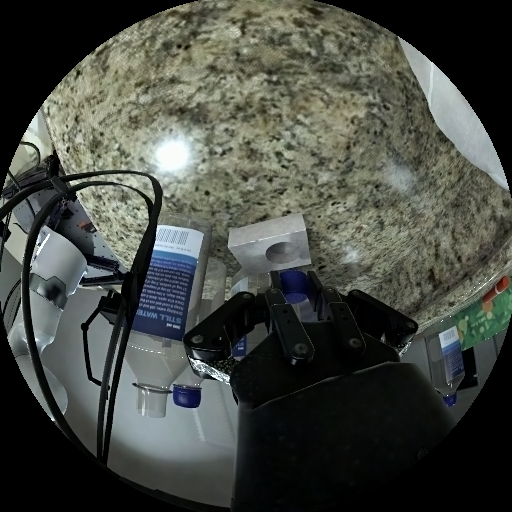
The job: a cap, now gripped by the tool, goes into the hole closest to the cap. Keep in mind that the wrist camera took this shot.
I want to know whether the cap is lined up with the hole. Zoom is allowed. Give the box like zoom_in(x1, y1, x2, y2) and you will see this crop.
zoom_in(240, 220, 340, 320)
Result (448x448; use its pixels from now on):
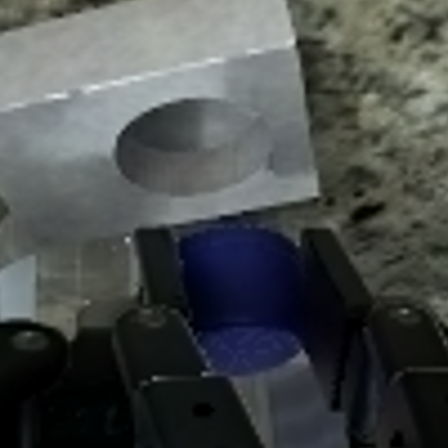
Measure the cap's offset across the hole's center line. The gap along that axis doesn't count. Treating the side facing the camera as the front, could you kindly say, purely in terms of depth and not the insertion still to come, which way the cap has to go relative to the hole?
Toward the front
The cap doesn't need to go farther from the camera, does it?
No, it doesn't.
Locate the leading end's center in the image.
(229, 259)
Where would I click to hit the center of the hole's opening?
(193, 150)
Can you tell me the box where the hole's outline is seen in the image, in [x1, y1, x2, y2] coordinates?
[114, 98, 272, 195]
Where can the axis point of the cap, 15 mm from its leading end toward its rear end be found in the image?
(234, 322)
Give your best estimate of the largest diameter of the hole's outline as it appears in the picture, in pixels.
159
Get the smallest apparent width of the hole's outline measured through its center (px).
96
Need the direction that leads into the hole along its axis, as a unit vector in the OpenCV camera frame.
[0.00, -0.80, 0.60]
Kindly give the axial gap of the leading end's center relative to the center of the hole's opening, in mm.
27.0
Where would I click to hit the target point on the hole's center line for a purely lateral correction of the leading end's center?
(204, 253)
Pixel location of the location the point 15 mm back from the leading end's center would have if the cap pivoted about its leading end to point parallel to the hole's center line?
(236, 323)
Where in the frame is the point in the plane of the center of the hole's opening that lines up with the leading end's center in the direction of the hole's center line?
(216, 157)
